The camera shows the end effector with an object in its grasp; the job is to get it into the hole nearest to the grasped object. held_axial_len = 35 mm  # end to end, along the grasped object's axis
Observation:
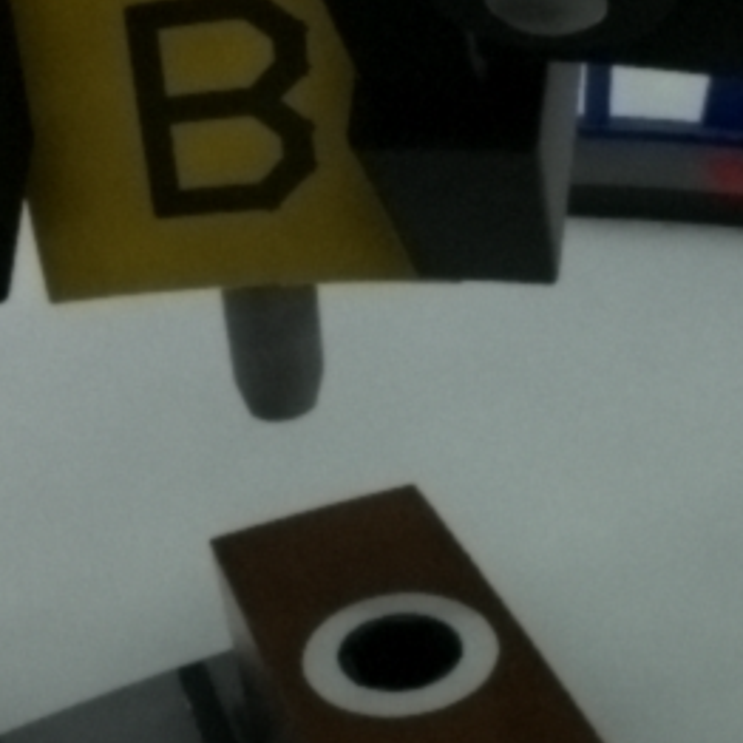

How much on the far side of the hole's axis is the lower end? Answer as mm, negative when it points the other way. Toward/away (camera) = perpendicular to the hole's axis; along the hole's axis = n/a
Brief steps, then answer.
Lower end at x=283, y=409, hole at x=400, y=651
Gap along the axis ≈ 16.5 mm
Pushed straight in, it lands at x=311, y=595
Its miss has a component of 67.6 px away from the camera
Scale that way ≈ 8.06 px/mm
Offset = 67.6 / 8.06 = 8.4 mm
Answer: 8.4
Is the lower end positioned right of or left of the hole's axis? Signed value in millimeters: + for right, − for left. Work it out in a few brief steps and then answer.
Lower end at x=283, y=409, hole at x=400, y=651
Gap along the axis ≈ 16.5 mm
Pushed straight in, it lands at x=311, y=595
Its miss has a component of 81.0 px left
Scale that way ≈ 13.58 px/mm
Offset = 81.0 / 13.58 = 6.0 mm
Answer: -6.0
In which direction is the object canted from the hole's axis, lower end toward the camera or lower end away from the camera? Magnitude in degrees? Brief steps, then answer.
Lower end at x=283, y=409
20 mm back along its center line: x=251, y=133
If it were straight, that would be at x=247, y=135
The difference has a component of 1.0 px away from the camera
At about 3.45 px/mm, that's 1.0 / 3.45 = 0.3 mm
Its top leans asin(0.3 / 20) = 1° that way, so its lower end points toward the camera
Answer: toward, 1°
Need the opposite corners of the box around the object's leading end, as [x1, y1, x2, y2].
[245, 393, 322, 426]
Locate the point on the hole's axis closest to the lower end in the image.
x=382, y=454
